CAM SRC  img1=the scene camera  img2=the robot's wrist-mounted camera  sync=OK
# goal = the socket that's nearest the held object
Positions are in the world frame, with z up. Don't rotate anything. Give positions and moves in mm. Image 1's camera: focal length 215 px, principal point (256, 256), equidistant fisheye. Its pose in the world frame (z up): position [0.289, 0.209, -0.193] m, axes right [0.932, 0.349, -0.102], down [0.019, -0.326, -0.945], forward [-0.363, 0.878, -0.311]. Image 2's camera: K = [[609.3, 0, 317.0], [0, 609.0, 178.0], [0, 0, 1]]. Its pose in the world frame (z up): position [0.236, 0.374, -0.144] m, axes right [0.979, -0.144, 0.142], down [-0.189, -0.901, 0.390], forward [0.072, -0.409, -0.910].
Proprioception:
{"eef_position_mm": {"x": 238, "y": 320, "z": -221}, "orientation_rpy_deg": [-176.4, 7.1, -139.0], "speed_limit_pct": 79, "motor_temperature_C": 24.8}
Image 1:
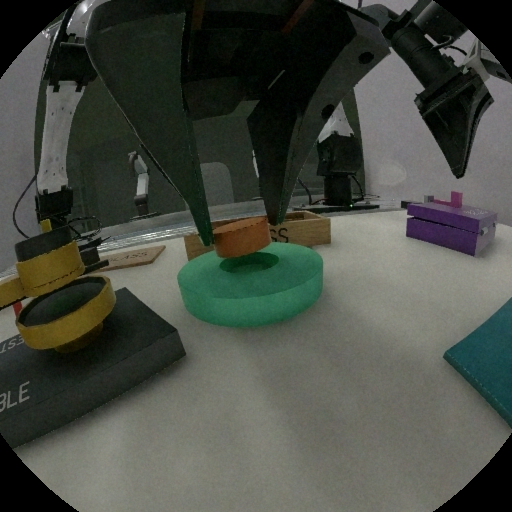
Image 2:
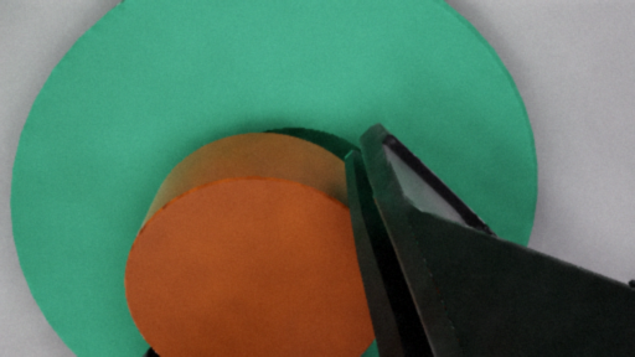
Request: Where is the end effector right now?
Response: {"x": 238, "y": 320, "z": -221}
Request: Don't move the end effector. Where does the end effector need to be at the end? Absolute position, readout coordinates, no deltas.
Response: {"x": 238, "y": 320, "z": -221}
